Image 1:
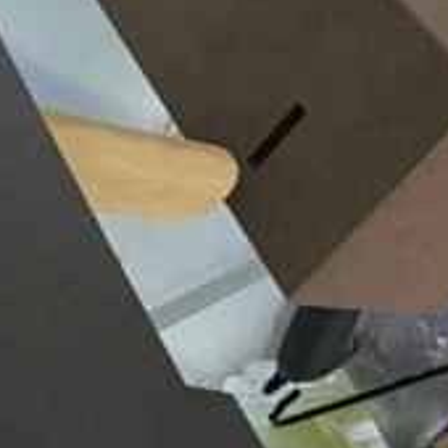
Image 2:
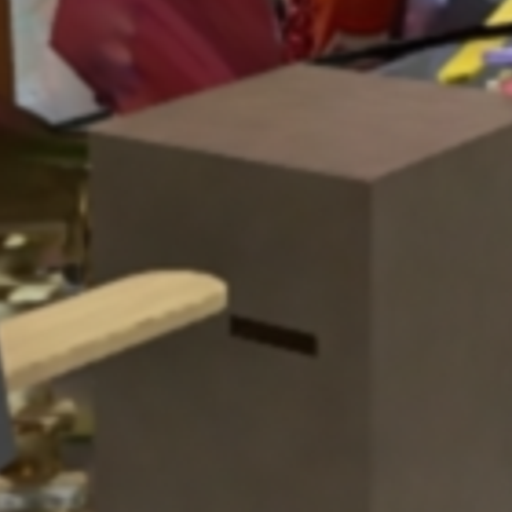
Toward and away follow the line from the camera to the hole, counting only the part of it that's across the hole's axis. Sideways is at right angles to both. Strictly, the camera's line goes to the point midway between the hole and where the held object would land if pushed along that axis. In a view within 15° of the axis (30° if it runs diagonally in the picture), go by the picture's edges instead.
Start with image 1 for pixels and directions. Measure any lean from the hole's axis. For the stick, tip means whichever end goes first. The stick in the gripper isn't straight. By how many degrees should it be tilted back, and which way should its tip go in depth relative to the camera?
2°, tip toward the camera
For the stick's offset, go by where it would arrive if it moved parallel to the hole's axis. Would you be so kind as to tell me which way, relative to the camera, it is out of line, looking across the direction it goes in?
Toward the camera
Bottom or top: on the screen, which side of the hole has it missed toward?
bottom
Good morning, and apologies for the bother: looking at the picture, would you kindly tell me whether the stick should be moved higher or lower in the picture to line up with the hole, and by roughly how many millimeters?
Higher, by 8.3 mm
